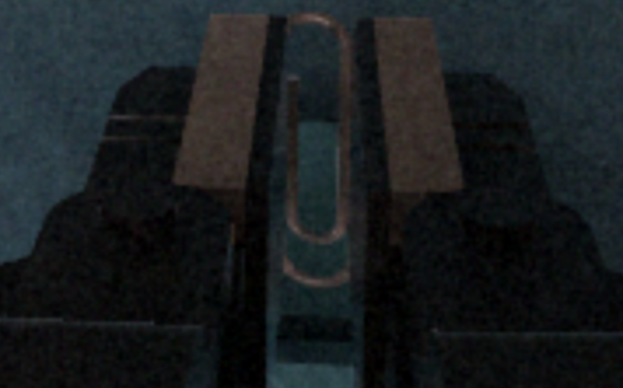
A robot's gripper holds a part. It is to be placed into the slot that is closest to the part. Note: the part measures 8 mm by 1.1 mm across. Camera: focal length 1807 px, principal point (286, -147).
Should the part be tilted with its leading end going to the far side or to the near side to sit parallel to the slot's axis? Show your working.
Leading end at (315, 287)
20 mm back along its center line: (318, 96)
If it were straight, that would be at (298, 94)
The difference has a component of 3.2 px to the near side
At about 5.22 px/mm, that's 3.2 / 5.22 = 0.6 mm
Its back end leans asin(0.6 / 20) = 2° that way, so its leading end points to the far side
=> near side
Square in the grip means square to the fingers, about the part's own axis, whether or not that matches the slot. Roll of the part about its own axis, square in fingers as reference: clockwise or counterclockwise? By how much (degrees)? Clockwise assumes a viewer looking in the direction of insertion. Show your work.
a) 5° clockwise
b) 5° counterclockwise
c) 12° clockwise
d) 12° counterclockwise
Across its leading end, its midline runs from (282, 282) to (349, 291)
Square in the fingers, that would run from (281, 286) to (350, 287)
So it's rolled about 12° clockwise
=> c
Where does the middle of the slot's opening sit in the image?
(317, 328)
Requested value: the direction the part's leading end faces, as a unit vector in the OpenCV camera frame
[0.00, 0.93, 0.36]
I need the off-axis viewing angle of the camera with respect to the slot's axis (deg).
56°
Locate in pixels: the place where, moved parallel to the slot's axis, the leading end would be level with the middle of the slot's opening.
(319, 328)
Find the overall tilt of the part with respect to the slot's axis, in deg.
5°
